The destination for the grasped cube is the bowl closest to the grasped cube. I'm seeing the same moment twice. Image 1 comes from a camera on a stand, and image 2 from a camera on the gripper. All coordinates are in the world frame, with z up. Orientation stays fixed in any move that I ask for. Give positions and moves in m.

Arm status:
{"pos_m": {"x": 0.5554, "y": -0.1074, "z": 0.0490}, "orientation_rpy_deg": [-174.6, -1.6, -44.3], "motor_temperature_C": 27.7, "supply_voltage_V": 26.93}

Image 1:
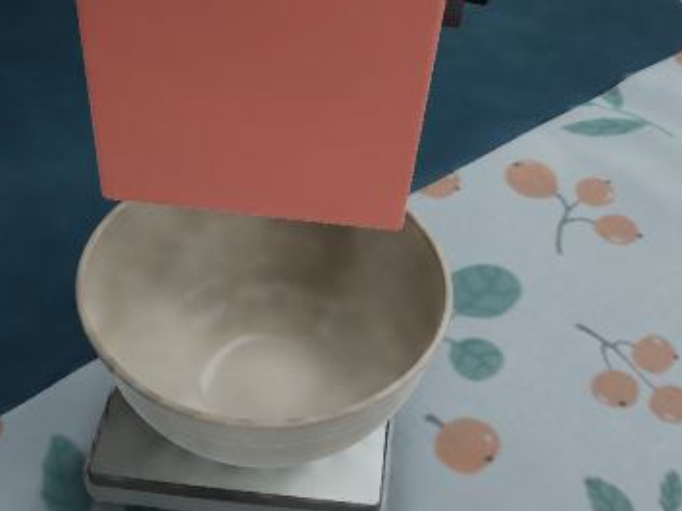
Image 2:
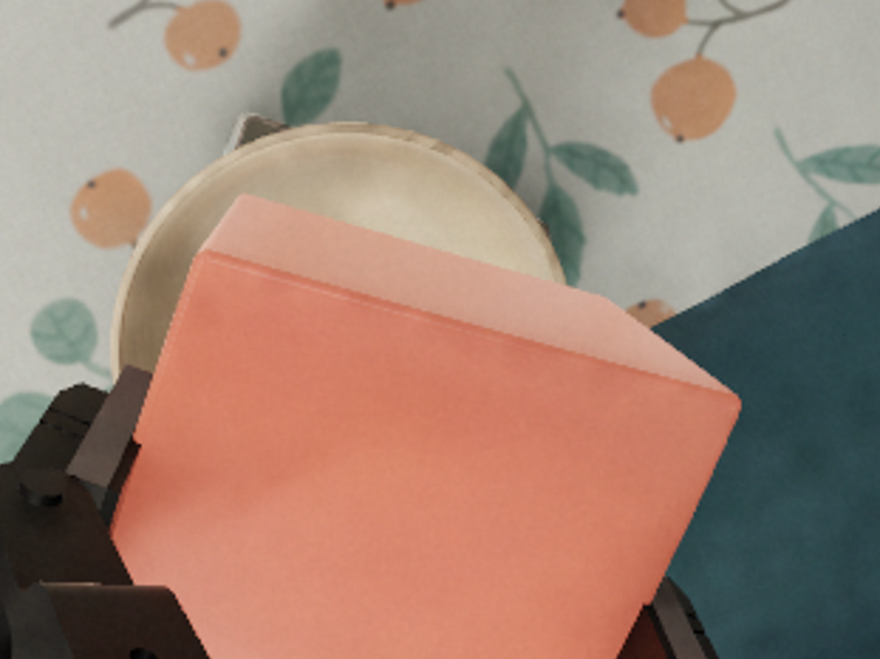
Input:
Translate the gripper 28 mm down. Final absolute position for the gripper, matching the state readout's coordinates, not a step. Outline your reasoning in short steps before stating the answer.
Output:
Now at {"x": 0.5554, "y": -0.1074, "z": 0.0490}
Move by {"x": 0.0000, "y": 0.0000, "z": -0.0280}
x: 0.5554 + 0.0000 = 0.5554
y: -0.1074 + 0.0000 = -0.1074
z: 0.0490 - 0.0280 = 0.0210
Answer: {"x": 0.5554, "y": -0.1074, "z": 0.0210}
